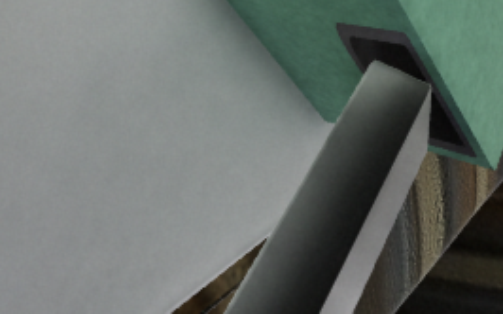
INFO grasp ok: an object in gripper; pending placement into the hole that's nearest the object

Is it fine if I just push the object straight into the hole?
Not yet. Roll the object 24.2° counterclockwise, as seen from its back end. Then slide it straight in.

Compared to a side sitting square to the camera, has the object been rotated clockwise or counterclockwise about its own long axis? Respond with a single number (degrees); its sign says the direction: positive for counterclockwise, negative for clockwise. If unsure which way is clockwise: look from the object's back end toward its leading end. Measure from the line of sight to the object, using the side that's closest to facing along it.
11.5
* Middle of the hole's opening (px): [406, 93]
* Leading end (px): [401, 105]
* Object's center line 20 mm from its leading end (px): [359, 185]
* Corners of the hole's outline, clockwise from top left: [341, 34], [405, 45], [465, 147], [407, 131]
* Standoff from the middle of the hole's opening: 3.2 mm
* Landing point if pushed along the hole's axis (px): [406, 94]
